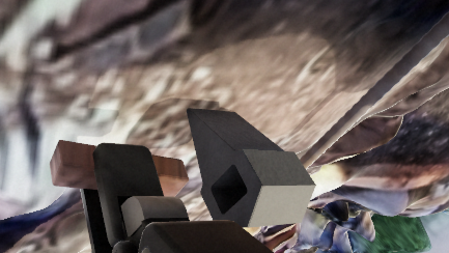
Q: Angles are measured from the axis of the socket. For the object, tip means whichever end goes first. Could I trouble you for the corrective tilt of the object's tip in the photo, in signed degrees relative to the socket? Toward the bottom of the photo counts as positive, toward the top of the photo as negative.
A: -6°

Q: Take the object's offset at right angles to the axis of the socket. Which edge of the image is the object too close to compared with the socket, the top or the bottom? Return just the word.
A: top

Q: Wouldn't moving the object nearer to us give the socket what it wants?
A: Yes

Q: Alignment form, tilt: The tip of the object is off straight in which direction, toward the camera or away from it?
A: The tip is off straight by 4° toward the camera.

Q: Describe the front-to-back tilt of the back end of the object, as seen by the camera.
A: Leaning away from the camera

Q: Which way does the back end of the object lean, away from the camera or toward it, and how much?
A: Away from the camera, 4 degrees.
